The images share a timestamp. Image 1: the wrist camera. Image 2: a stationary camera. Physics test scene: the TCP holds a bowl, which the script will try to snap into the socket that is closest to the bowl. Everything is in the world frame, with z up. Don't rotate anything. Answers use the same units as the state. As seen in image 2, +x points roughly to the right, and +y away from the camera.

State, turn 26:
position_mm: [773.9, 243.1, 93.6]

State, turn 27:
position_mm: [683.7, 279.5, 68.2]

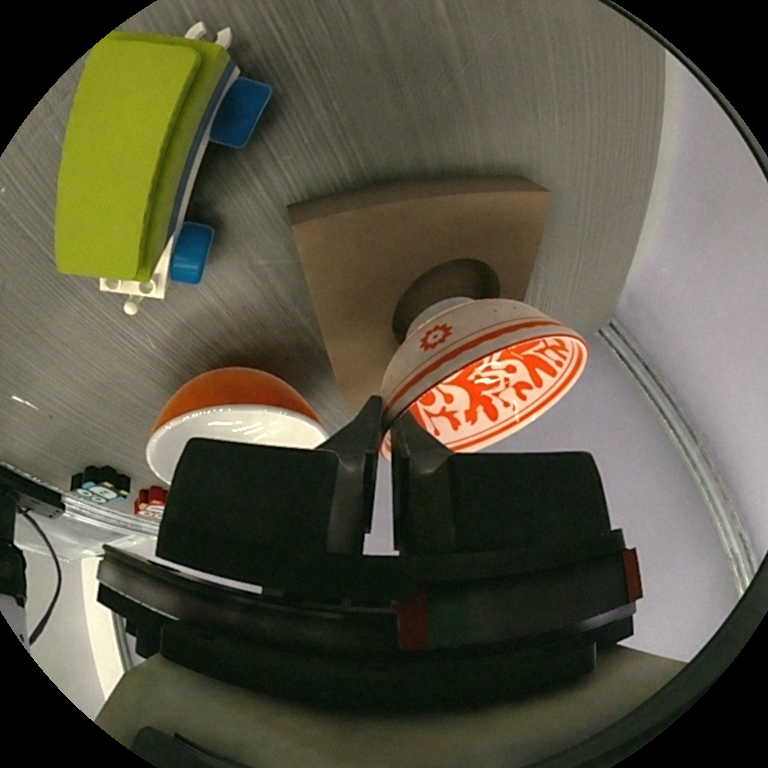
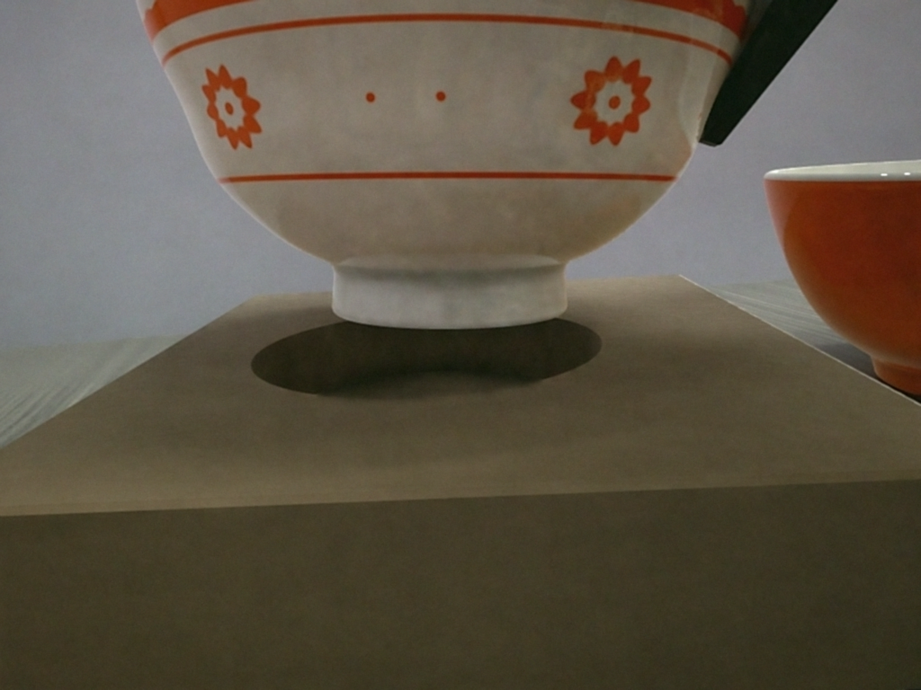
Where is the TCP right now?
[683.7, 279.5, 68.2]

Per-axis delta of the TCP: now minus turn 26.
[-90.2, 36.4, -25.4]

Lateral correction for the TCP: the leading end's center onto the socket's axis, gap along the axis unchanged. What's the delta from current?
[-4.9, -8.0, 0.0]
